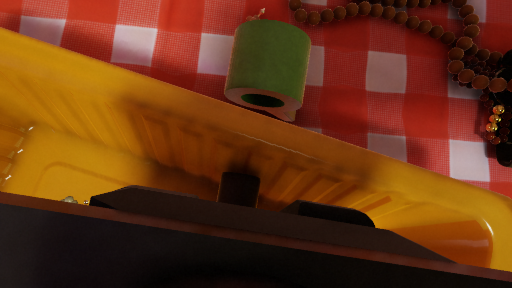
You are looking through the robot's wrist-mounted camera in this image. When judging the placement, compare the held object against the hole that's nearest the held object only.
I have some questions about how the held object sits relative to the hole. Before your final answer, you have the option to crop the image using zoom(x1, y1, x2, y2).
zoom(180, 80, 340, 240)
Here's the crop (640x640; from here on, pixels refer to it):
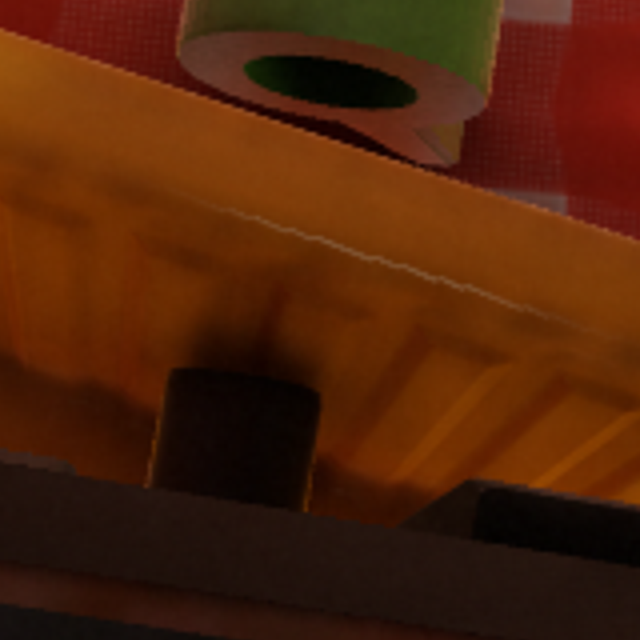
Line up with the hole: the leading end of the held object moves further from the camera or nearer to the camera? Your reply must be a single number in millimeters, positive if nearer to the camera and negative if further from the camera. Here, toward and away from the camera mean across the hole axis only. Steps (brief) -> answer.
Leading end at (246, 377), hole at (330, 84)
Gap along the axis ≈ 35.5 mm
Pushed straight in, it lands at (295, 90)
Its miss has a component of 12.3 px further from the camera
Scale that way ≈ 2.14 px/mm
Offset = 12.3 / 2.14 = 5.7 mm
So: 5.7
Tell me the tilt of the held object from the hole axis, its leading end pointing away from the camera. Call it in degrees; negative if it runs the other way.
4
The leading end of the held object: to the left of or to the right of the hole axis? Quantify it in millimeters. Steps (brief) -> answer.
Leading end at (246, 377), hole at (330, 84)
Gap along the axis ≈ 35.5 mm
Pushed straight in, it lands at (295, 90)
Its miss has a component of 33.6 px to the left
Scale that way ≈ 8.32 px/mm
Offset = 33.6 / 8.32 = 4.0 mm
So: left, 4.0 mm
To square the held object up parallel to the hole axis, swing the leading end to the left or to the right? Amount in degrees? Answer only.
0°
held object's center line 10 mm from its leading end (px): (232, 461)
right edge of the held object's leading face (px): (324, 390)
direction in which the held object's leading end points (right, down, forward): [0.16, -0.97, 0.17]
